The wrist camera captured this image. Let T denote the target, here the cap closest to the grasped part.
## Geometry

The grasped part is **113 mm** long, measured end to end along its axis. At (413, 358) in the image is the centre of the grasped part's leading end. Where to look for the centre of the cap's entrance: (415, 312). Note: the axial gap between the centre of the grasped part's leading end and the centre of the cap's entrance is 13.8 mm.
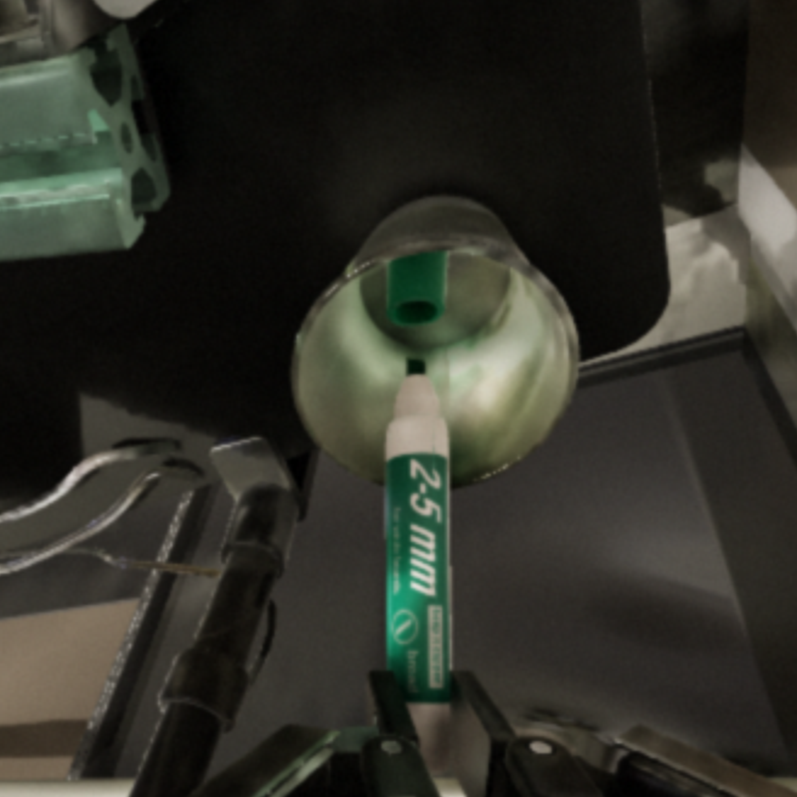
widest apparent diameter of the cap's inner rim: 44 px
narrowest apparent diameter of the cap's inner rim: 23 px
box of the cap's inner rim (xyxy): [393, 300, 437, 323]
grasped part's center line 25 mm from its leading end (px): (414, 443)
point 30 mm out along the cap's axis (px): (413, 414)
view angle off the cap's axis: 61°
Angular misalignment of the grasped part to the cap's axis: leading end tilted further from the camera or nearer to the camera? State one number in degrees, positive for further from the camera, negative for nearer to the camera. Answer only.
2
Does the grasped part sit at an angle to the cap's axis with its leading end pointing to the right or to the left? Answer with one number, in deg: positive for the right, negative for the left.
-1
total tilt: 2°
